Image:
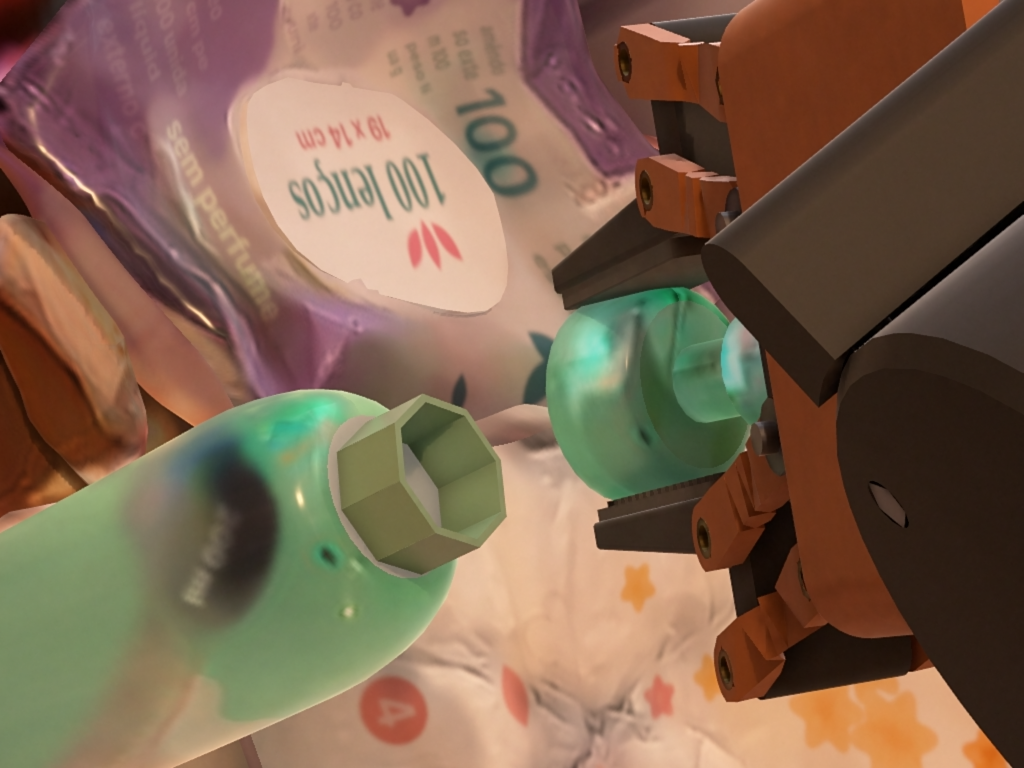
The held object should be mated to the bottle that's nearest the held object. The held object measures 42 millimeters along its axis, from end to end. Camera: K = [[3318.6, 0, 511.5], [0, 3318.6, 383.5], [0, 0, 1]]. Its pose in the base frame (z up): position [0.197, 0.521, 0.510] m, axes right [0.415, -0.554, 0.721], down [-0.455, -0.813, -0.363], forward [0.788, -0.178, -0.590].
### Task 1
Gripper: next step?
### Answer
Swing the held object's back end 11° up in the image and 6° away from the camera, pivoting on its leading end. Move the held object 1.6 mm up in the image and 1.5 mm towards the camera. Then guide it straight on.
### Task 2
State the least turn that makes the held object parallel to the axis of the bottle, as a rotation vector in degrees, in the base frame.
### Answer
[-9, 9, 0]
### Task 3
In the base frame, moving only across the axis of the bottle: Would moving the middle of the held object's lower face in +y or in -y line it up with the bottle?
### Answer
+y
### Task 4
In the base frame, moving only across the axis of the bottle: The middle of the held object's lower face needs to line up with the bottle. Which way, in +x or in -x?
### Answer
-x
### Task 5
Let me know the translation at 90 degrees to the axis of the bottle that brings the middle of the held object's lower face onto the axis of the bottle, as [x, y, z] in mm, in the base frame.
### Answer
[-1.0, 1.9, 0.0]
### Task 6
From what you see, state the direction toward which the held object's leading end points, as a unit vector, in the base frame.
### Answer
[0.15, 0.15, -0.98]
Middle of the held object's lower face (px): (612, 402)
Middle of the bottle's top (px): (451, 469)
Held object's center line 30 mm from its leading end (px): (753, 372)
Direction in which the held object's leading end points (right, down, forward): [-0.73, 0.16, 0.67]
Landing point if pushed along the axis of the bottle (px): (460, 476)
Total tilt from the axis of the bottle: 12°
